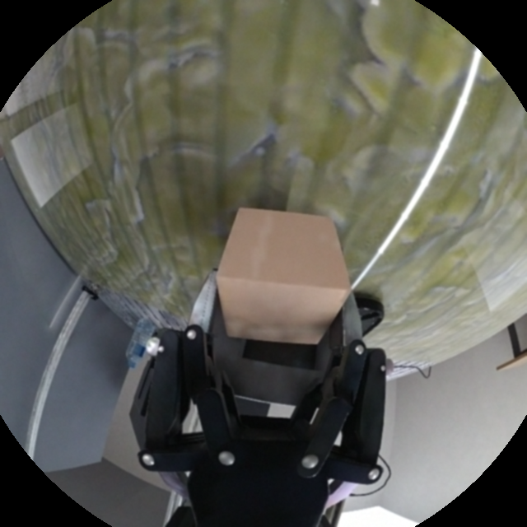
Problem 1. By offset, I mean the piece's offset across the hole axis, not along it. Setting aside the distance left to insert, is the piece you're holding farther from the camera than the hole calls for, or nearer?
Farther

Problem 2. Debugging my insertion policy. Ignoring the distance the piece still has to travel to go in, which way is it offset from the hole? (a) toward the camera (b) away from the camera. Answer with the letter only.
b

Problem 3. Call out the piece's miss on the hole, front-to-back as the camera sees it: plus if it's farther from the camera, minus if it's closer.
+10 mm

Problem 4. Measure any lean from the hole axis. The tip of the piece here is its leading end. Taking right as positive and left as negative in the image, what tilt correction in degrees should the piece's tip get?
-2°

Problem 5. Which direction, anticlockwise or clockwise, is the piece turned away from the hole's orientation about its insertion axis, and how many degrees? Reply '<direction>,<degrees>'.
anticlockwise,6

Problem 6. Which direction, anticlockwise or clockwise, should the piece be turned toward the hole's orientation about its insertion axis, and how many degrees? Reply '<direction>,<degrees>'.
clockwise,6

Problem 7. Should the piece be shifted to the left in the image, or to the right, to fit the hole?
It should be shifted to the right.

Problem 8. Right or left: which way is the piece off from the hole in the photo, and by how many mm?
Left, 14 mm

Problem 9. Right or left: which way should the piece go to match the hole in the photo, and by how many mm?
Right, 14 mm

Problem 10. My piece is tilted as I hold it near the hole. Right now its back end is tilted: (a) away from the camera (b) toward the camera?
a

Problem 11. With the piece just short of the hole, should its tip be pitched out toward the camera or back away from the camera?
Back away from the camera
